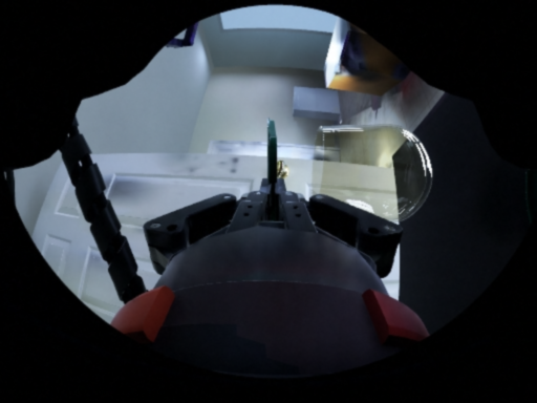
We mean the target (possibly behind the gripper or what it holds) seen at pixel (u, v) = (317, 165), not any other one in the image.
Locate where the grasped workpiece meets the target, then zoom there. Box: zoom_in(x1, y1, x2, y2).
zoom_in(240, 60, 410, 230)
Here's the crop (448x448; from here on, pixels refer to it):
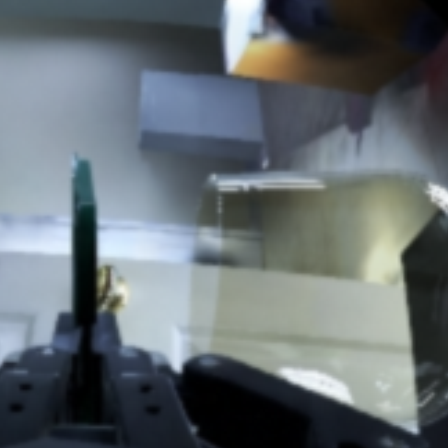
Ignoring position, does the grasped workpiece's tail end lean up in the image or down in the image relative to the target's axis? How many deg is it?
down, 4 deg
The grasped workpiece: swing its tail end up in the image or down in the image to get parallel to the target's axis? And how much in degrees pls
up, 4 deg
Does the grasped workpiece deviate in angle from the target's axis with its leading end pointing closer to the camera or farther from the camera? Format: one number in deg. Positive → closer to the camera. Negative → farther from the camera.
-4
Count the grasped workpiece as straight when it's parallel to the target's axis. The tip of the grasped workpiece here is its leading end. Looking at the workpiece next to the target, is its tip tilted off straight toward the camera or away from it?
Its tip is tilted off away from the camera.
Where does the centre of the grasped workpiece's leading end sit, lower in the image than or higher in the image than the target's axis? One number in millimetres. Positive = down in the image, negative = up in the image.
9.5
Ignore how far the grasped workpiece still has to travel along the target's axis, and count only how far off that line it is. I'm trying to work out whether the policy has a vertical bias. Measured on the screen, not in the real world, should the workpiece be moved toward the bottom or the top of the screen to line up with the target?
Top
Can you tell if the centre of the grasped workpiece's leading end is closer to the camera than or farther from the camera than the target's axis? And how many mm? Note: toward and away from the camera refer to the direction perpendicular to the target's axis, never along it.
Hard to tell from this view: probably between 14.0 mm closer and 13.0 mm farther. I'd look again from closer, or from another side.
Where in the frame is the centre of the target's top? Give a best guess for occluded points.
[202, 277]
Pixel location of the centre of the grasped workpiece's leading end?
[91, 297]
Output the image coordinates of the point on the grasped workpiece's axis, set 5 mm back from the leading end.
[76, 297]
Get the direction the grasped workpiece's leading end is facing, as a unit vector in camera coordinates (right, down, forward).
[1.00, -0.01, 0.01]
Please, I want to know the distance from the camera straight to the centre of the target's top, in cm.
21.0 cm
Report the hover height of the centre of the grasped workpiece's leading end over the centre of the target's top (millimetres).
37.2 mm
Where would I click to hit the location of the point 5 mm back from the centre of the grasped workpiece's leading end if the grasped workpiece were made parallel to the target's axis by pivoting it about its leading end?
[76, 296]
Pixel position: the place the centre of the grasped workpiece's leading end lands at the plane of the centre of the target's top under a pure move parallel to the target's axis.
[198, 305]
